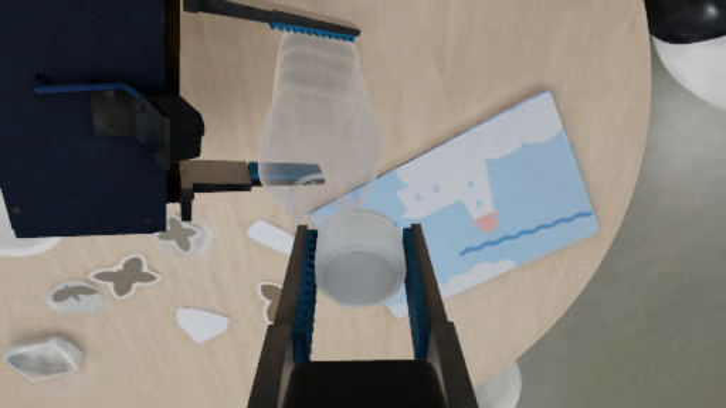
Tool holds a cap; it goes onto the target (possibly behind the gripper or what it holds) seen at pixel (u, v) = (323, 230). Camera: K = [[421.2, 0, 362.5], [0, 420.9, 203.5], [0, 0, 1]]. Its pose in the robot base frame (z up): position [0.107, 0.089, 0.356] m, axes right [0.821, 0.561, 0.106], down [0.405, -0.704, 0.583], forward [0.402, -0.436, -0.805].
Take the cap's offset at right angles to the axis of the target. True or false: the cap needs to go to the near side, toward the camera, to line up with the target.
False
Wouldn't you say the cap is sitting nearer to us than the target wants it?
Yes
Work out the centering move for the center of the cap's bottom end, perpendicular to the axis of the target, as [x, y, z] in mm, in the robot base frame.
[-8.9, -11.5, 0.0]
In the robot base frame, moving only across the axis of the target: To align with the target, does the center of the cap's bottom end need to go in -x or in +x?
-x
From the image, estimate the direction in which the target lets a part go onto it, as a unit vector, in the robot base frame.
[0.00, 0.00, -1.00]
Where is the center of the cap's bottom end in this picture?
[359, 239]
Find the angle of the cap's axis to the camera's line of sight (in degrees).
39°
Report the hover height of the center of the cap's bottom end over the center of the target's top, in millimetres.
12.6 mm
